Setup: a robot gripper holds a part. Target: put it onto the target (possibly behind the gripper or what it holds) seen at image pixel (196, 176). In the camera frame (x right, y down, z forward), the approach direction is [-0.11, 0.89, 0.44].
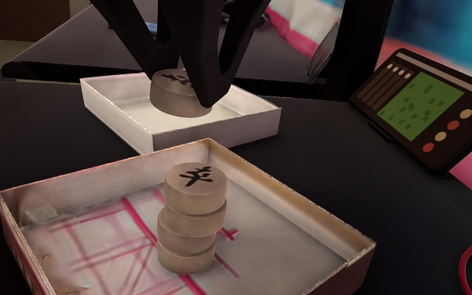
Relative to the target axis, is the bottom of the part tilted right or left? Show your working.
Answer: Bottom at [181, 103]
10 mm back along its center line: [184, 81]
If it were straight, that would be at [182, 80]
The difference has a component of 2.3 px right
At about 2.47 px/mm, that's 2.3 / 2.47 = 0.9 mm
Its tail end leans asin(0.9 / 10) = 5° that way, so its bottom points left
So: Left
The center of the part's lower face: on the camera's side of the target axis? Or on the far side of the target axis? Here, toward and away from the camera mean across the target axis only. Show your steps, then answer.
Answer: Bottom at [181, 103], target at [196, 176]
Gap along the axis ≈ 26.5 mm
Pushed straight on, it lands at [178, 159]
Its miss has a component of 16.3 px away from the camera
Scale that way ≈ 1.14 px/mm
Offset = 16.3 / 1.14 = 14.3 mm
So: Far side
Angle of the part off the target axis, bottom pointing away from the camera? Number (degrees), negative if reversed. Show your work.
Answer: Bottom at [181, 103]
10 mm back along its center line: [184, 81]
If it were straight, that would be at [182, 80]
The difference has a component of 0.6 px towards the camera
At about 0.73 px/mm, that's 0.6 / 0.73 = 0.8 mm
Its tail end leans asin(0.8 / 10) = 5° that way, so its bottom points away from the camera
So: 5
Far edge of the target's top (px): [196, 161]
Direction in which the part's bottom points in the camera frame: [-0.21, 0.84, 0.49]
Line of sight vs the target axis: 59°
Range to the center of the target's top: 16.3 cm
